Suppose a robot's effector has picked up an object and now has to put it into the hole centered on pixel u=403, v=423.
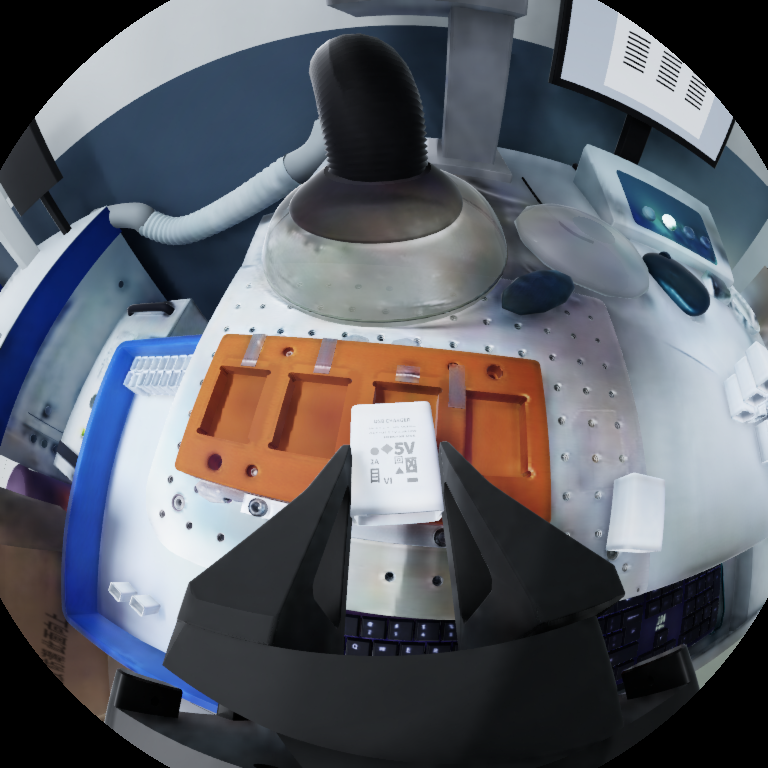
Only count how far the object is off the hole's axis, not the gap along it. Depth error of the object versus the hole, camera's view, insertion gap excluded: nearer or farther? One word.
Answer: nearer
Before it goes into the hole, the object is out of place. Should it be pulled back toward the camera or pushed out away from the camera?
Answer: Pushed out
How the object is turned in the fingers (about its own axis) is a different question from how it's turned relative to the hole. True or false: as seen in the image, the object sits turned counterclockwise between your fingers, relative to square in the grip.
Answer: True
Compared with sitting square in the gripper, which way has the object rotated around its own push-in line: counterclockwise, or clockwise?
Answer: It has rotated counterclockwise, by 2 degrees.
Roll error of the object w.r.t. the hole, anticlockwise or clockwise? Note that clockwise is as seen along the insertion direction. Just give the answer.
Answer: Anticlockwise
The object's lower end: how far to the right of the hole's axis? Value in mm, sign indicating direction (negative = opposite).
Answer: -2.7
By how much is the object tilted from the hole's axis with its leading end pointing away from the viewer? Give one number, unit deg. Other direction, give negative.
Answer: -8
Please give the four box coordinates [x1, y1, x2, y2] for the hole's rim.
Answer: [359, 380, 442, 472]
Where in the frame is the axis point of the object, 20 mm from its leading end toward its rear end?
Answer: (394, 456)
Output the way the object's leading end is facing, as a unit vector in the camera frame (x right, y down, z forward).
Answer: [0.02, 0.59, 0.81]
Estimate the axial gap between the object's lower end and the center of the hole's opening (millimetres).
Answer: 15.0 mm
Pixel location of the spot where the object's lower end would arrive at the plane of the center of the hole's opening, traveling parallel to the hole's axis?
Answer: (393, 479)
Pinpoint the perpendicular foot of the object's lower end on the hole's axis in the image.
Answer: (404, 412)
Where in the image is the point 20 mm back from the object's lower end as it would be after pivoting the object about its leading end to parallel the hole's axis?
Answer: (394, 462)
